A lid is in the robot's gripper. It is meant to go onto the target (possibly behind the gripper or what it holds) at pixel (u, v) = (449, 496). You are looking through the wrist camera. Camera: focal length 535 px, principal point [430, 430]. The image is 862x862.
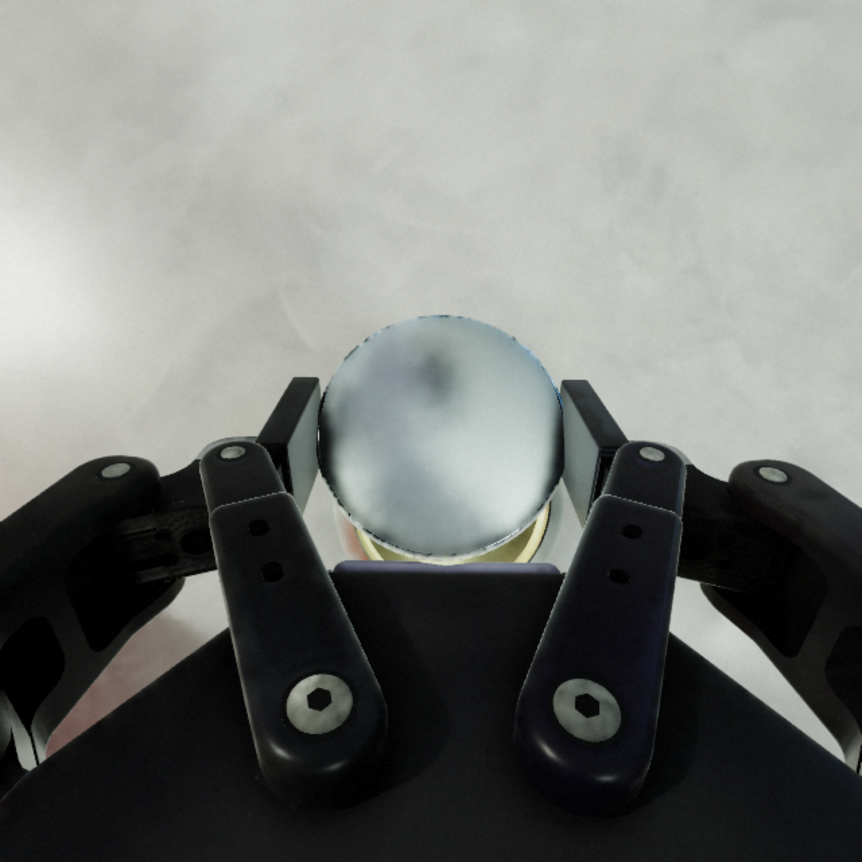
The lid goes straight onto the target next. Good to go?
Not yet. Tilt the lid's rear end 7° down in the image, pivoting on its leading end. Shift the lid 2.6 mm right and 14.9 mm down in the image. Then push it straight on.
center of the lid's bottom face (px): [440, 441]
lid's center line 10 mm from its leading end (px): [441, 431]
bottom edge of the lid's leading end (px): [441, 561]
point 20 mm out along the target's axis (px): [451, 496]
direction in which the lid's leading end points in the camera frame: [0.00, 0.25, 0.97]
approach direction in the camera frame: [0.02, 0.12, 0.99]
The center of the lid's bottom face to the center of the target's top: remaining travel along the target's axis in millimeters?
Can't tell exactly from nearly end-on: probably 5 to 22 mm. A side view would help.
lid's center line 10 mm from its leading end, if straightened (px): [440, 437]
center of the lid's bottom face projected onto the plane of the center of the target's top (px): [440, 445]
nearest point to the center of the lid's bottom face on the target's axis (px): [450, 496]
